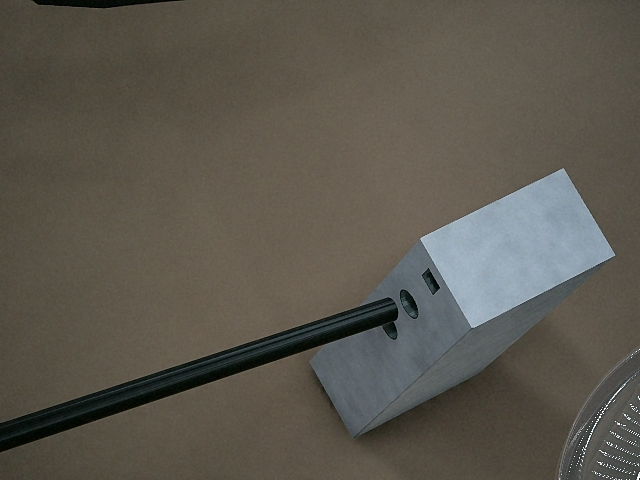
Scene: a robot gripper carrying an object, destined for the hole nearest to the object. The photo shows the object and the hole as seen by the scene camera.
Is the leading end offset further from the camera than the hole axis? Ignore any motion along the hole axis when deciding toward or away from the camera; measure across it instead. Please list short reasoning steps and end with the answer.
Leading end at (390, 309), hole at (409, 304)
Gap along the axis ≈ 3.5 mm
Pushed straight in, it lands at (402, 303)
Its miss has a component of 5.2 px further from the camera
Scale that way ≈ 1.75 px/mm
Offset = 5.2 / 1.75 = 3.0 mm
Final answer: Yes
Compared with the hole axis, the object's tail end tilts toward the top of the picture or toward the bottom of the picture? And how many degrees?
Up, 7°
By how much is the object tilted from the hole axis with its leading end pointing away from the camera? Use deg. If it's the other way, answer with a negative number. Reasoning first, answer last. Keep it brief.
If it were straight, the object would be seen about 66° from end-on
It's seen about 55° from end-on
Its tail end leans 66 - 55 = 11° nearer to the camera, so its leading end points further from the camera
Final answer: 11
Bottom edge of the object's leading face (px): (395, 320)
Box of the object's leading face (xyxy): [382, 297, 398, 321]
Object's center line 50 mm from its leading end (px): (213, 367)
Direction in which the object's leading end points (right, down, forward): [0.80, -0.24, 0.55]
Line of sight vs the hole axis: 66°
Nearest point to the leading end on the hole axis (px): (396, 310)
